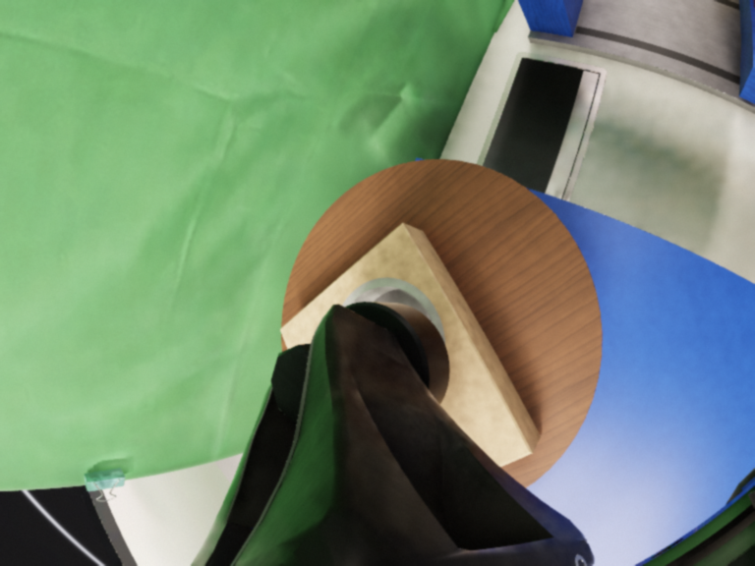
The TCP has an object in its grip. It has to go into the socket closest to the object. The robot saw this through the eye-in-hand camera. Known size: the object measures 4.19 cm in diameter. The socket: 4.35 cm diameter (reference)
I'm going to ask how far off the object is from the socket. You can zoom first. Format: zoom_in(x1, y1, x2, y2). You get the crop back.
zoom_in(240, 160, 620, 540)
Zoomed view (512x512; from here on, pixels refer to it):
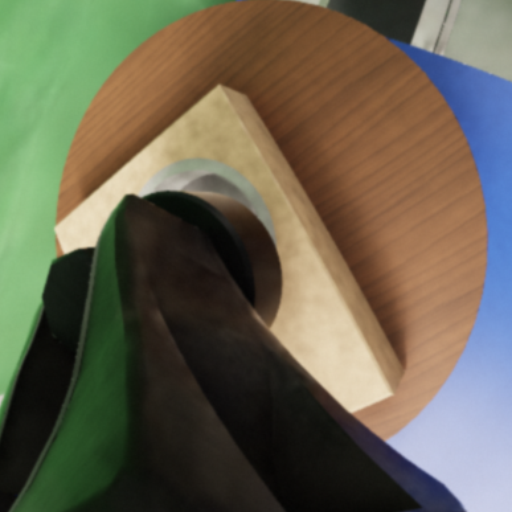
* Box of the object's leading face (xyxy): [138, 191, 283, 359]
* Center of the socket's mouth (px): (193, 248)
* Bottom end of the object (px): (204, 277)
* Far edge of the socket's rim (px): (134, 259)
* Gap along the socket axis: 11.8 mm

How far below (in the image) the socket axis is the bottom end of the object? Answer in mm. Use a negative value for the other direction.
8.0
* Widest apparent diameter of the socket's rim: 155 px
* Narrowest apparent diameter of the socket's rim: 130 px
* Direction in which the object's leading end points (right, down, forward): [0.56, 0.06, 0.82]
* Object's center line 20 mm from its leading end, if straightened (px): (154, 288)
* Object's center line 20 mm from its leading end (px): (154, 289)

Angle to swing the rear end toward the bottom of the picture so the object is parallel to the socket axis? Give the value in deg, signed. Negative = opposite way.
-1

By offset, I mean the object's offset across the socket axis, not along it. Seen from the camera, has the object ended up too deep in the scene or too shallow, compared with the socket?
Too shallow
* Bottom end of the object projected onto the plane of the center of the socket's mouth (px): (228, 271)
